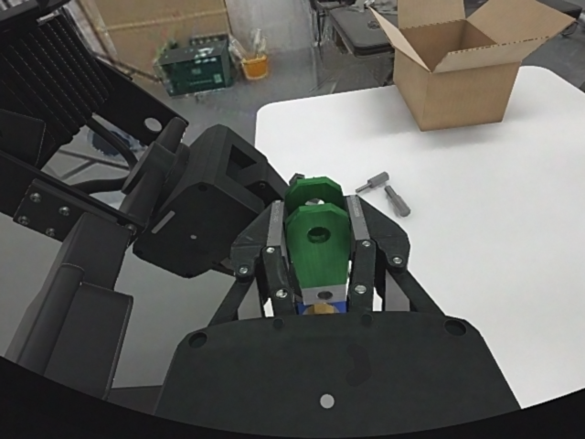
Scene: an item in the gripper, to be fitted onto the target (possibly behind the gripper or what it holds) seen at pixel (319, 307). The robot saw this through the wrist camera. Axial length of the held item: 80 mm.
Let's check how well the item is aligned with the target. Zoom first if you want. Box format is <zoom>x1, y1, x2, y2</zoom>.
<zoom>290, 240, 390, 340</zoom>
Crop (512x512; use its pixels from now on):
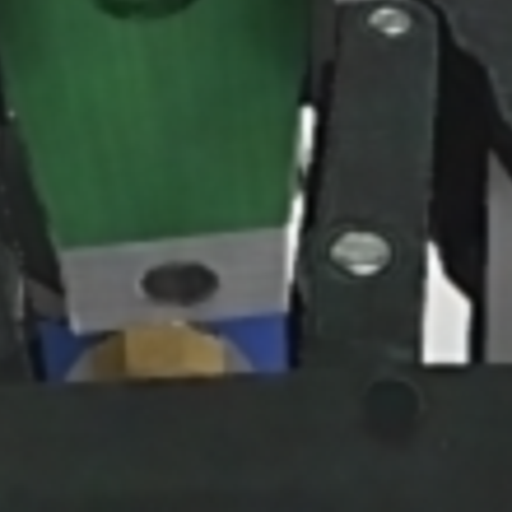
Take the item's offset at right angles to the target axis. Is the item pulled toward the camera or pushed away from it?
pulled
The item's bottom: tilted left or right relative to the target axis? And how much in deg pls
0°
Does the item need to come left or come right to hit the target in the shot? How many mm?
Left, 4.0 mm
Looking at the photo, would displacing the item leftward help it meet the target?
Yes
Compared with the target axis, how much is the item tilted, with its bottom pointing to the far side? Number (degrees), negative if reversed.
1
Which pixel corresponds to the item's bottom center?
[173, 256]
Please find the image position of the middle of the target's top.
[153, 347]
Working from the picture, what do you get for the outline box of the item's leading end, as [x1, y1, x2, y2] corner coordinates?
[62, 180, 291, 337]
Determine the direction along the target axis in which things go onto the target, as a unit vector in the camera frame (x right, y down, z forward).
[0.13, 0.71, 0.69]
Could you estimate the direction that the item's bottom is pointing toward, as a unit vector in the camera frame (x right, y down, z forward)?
[0.12, 0.70, 0.70]
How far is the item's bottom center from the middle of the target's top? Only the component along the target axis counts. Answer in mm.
26.1 mm
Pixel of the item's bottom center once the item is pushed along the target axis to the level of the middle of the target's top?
[186, 367]
